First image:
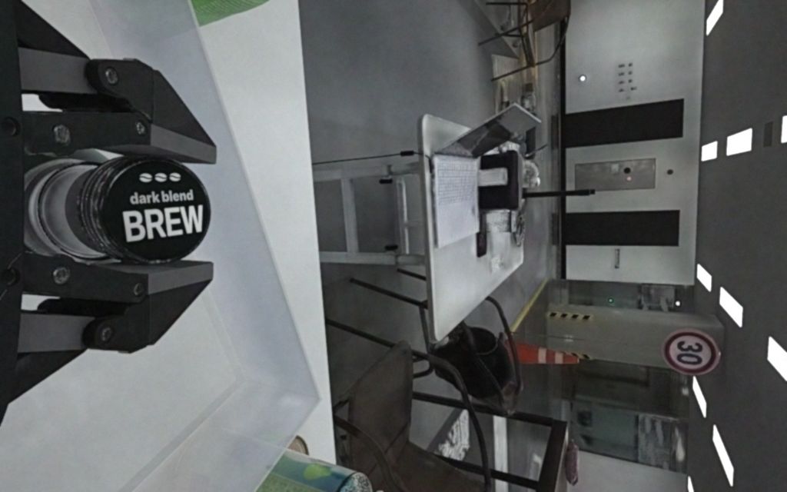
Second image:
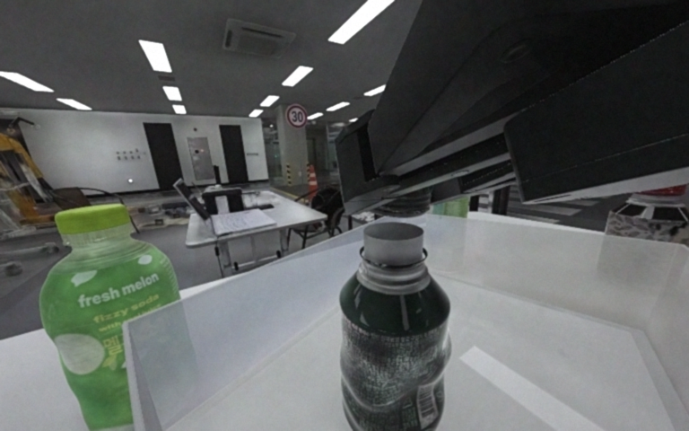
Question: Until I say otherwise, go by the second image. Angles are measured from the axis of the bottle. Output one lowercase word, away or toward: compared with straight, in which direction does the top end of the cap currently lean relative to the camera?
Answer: toward

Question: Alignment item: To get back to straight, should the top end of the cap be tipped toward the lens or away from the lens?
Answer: The top end should be tipped 3.9° away from the lens.

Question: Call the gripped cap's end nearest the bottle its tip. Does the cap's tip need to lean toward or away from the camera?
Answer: It needs to lean toward the camera.

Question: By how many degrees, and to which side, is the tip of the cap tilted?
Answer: 6.8° to the left

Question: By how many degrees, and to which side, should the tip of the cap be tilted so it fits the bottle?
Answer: 6.8° to the right

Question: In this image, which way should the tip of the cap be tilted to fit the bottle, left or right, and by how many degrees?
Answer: Right, 6.8 degrees
